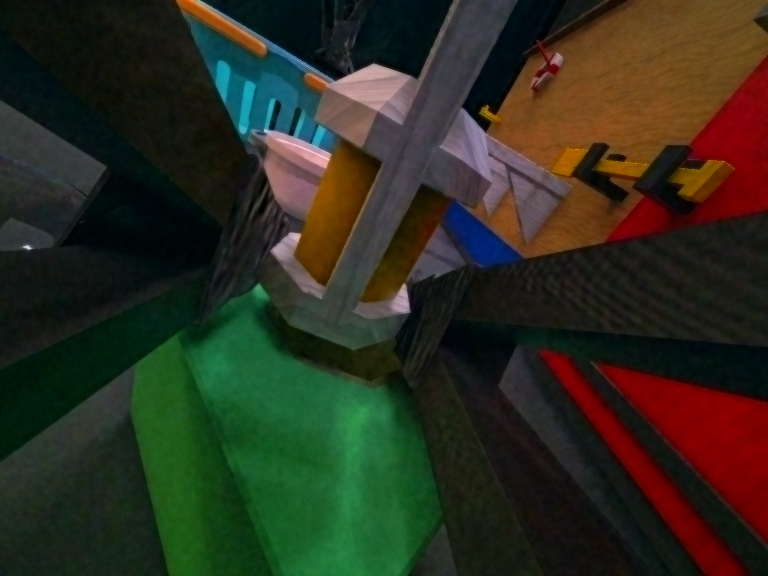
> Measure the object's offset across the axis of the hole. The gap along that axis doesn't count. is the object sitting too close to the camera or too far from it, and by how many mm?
too close to the camera, 7 mm
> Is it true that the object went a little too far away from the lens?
No
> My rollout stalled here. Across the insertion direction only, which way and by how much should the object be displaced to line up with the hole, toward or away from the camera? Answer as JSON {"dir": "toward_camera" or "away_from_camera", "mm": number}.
{"dir": "away_from_camera", "mm": 7}
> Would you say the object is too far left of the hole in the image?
Yes
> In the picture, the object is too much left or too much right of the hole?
Too much left
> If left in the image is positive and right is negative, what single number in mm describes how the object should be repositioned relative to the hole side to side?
-5 mm
